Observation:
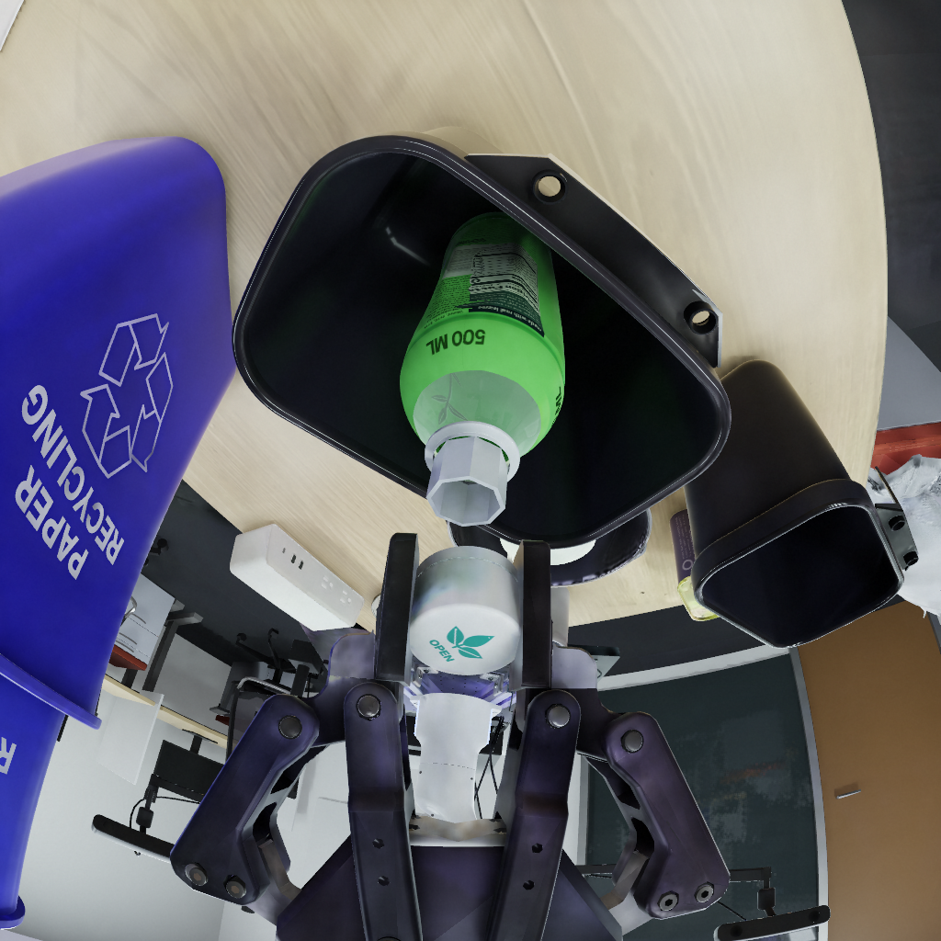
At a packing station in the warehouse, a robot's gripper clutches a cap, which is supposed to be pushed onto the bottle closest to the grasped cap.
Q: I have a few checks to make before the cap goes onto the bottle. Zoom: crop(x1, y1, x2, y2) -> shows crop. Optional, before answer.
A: crop(320, 410, 610, 700)
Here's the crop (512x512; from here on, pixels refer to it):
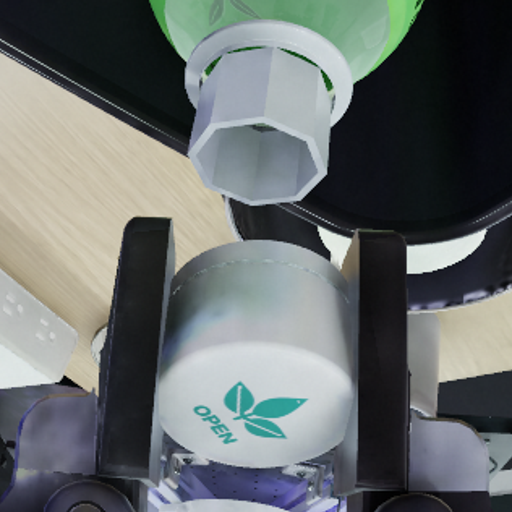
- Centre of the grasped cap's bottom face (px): (259, 308)
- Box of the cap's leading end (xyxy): [165, 238, 352, 368]
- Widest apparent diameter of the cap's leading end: 187 px
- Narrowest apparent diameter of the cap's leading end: 129 px
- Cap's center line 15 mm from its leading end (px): (257, 382)
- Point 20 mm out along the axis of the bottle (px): (244, 259)
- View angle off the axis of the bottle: 50.4°
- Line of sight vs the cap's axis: 46.2°
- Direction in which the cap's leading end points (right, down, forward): [0.01, -0.54, 0.84]
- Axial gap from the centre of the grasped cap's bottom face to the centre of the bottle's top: 27.2 mm
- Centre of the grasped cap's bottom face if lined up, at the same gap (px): (238, 297)
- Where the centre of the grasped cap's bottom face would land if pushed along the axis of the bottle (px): (275, 175)
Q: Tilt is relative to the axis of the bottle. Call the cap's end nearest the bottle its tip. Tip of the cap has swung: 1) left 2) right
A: 1
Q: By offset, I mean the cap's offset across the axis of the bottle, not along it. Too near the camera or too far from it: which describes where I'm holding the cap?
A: Too far from it.
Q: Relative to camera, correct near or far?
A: Near
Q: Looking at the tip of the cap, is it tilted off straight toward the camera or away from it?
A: Away
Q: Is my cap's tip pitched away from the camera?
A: Yes.
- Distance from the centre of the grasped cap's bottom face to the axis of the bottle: 4.2 mm
